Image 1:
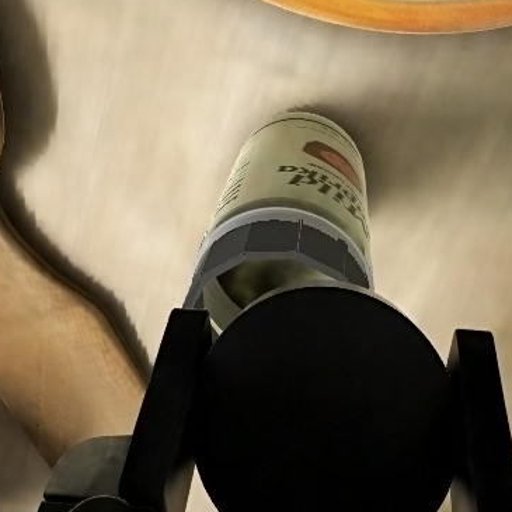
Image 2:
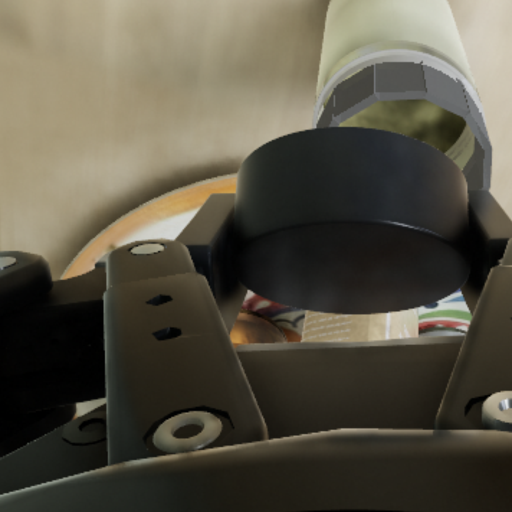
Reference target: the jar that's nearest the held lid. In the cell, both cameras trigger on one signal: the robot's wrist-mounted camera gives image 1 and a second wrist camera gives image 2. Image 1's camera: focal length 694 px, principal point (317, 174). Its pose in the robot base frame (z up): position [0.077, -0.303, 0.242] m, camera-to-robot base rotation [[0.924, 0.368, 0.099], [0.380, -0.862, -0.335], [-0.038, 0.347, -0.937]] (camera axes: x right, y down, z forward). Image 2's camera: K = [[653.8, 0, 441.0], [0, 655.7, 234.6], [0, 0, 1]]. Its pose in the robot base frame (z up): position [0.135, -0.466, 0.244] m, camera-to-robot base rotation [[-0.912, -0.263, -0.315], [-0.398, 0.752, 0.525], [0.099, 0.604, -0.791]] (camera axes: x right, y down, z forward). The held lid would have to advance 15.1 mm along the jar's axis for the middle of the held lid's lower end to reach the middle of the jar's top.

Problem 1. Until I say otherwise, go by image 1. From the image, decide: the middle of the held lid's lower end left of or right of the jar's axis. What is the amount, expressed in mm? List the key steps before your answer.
Leading end at (324, 401), jar at (274, 337)
Gap along the axis ≈ 15.1 mm
Pushed straight on, it lands at (326, 357)
Its miss has a component of 53.3 px right
Scale that way ≈ 4.43 px/mm
Offset = 53.3 / 4.43 = 12.0 mm
Final answer: right, 12.0 mm

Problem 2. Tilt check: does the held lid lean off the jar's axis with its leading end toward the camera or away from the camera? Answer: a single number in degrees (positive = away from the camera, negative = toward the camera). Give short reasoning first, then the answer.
If it were straight, the held lid would be seen about 38° from end-on
It's seen about 12° from end-on
Its back end leans 38 - 12 = 26° toward the camera, so its leading end points away from the camera
Final answer: 26

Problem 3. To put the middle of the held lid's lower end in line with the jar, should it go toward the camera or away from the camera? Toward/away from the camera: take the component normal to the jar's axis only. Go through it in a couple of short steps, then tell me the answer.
Image 1: leading end at (324, 401), jar at (274, 337)
Image 2: leading end at (355, 192), jar at (404, 173)
Let g be the gap along the axis, d the offset away from image 1's camera, and s the offset to the right in image 1
s ≈ 12.0 mm
In image 1 it looks 11.0 mm out along the axis: 0.56 g + 0.83 d - 0.06 s = 11.0
In image 2 it looks 3.0 mm out along the axis: 0.53 g - 0.84 d - 0.14 s = 3.0
Solving: g = 15.1 mm, d = 3.9 mm
Final answer: toward
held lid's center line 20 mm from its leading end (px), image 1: (325, 425)
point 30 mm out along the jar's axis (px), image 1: (259, 430)
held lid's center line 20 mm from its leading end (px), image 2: (354, 277)
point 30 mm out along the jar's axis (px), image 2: (412, 250)
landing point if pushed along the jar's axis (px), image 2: (355, 157)
